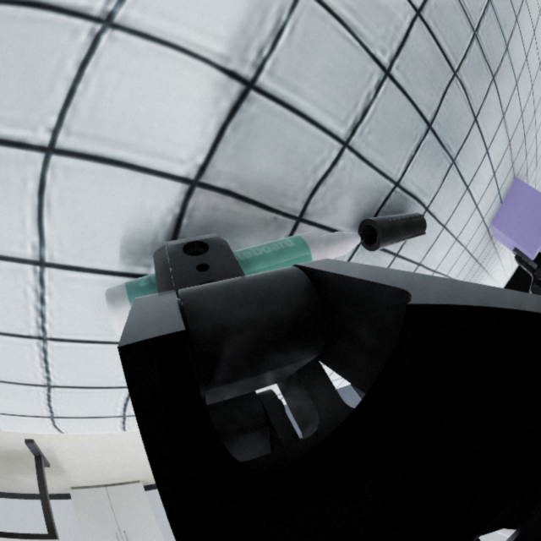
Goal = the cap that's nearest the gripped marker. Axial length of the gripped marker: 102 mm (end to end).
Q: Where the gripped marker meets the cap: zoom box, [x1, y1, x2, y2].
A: [300, 170, 400, 270]
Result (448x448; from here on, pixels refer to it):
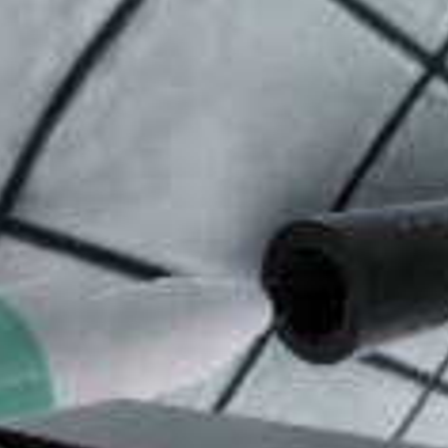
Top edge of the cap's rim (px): (299, 246)
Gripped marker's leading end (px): (276, 301)
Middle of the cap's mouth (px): (310, 293)
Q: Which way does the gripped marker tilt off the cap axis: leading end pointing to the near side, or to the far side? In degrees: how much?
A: 3° to the far side
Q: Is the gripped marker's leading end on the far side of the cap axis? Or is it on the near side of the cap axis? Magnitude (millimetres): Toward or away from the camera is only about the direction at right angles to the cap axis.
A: 4.0 mm to the near side
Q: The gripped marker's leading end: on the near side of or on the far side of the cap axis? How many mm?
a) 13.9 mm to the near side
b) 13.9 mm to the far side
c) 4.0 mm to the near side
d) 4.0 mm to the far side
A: c
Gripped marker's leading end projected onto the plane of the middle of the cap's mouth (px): (337, 287)
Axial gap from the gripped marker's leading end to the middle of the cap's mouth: 9.1 mm
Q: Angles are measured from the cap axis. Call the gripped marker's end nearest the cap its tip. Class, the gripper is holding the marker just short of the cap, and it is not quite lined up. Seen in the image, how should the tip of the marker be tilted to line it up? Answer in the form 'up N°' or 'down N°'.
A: down 2°
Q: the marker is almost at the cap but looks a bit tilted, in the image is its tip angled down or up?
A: its tip is angled up.
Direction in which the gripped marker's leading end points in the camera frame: [0.85, -0.27, 0.45]
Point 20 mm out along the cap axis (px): (169, 326)
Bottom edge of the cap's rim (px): (321, 340)
